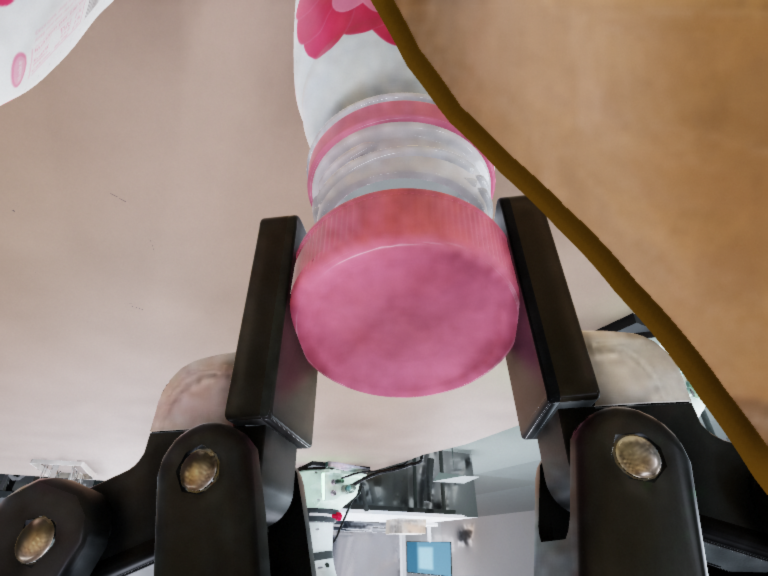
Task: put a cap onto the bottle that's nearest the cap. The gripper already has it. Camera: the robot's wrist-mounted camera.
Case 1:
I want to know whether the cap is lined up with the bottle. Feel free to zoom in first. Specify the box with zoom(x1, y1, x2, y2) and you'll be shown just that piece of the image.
zoom(270, 120, 580, 430)
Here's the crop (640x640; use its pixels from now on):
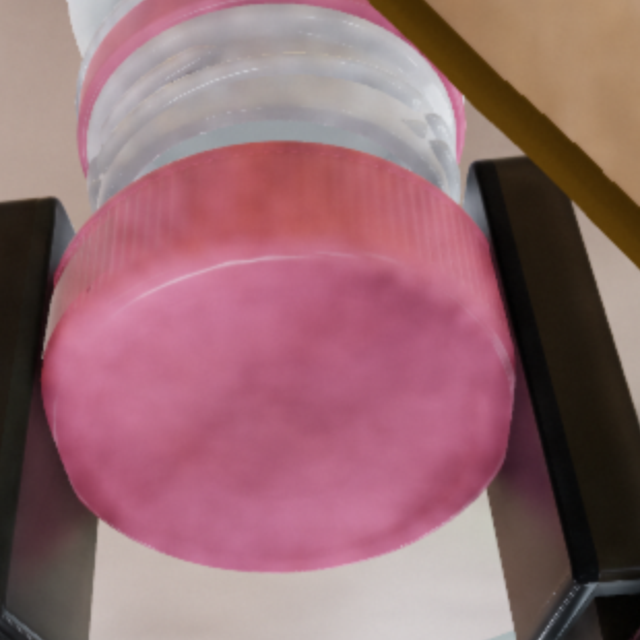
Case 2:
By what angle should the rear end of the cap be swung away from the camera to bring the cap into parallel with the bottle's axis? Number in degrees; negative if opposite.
15
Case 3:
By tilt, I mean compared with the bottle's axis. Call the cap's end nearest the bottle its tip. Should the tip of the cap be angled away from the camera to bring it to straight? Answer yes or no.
no
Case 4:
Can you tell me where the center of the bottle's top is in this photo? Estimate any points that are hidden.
(273, 239)
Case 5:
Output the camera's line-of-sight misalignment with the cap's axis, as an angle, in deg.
42
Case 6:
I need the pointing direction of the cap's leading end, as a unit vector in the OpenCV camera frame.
[0.01, -0.67, 0.75]
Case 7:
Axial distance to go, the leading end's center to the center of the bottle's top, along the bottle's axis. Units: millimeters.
12.6 mm
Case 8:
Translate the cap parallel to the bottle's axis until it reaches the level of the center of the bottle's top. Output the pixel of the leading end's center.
(271, 237)
